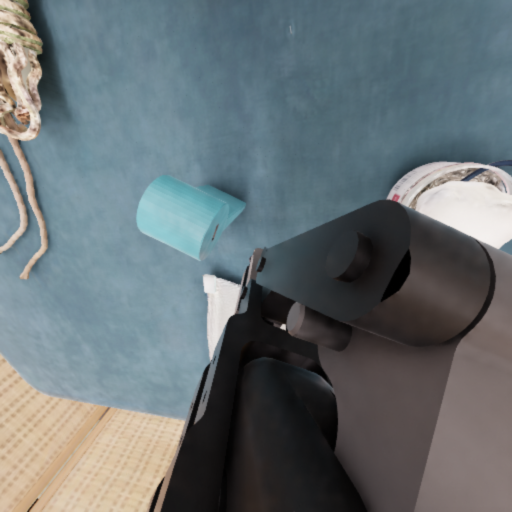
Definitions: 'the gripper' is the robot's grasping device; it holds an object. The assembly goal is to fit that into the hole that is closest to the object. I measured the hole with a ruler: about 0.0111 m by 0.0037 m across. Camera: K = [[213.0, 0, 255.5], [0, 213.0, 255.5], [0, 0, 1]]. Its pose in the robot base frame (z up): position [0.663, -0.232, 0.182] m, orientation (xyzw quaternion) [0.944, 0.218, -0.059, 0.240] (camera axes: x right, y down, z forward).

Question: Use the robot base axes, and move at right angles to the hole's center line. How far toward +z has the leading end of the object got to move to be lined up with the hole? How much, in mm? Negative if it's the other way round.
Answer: -2.4
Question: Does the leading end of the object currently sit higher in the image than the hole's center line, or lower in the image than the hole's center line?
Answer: Lower
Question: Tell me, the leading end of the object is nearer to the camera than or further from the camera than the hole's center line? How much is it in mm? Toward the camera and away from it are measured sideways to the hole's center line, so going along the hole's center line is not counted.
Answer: Can't tell exactly from this view: somewhere between 9.0 mm nearer and 2.0 mm further. A closer look or another angle would help.
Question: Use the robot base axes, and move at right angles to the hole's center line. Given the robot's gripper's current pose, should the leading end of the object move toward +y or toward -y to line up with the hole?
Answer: +y
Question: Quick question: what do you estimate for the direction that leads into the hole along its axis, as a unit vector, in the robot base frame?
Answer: [-1.00, 0.00, 0.00]
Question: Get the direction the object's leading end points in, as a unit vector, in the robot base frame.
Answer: [-1.00, -0.02, 0.00]
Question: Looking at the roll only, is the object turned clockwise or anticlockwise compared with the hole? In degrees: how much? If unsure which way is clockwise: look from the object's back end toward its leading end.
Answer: Hard to tell from this view: probably between 2° clockwise and 32° anticlockwise. A closer look or another angle would help.
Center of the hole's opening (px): (215, 232)
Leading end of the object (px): (249, 258)
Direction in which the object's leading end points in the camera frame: [-0.90, -0.43, 0.02]
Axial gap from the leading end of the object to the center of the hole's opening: 25.2 mm
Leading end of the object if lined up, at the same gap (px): (252, 251)
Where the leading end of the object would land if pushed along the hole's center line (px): (211, 239)
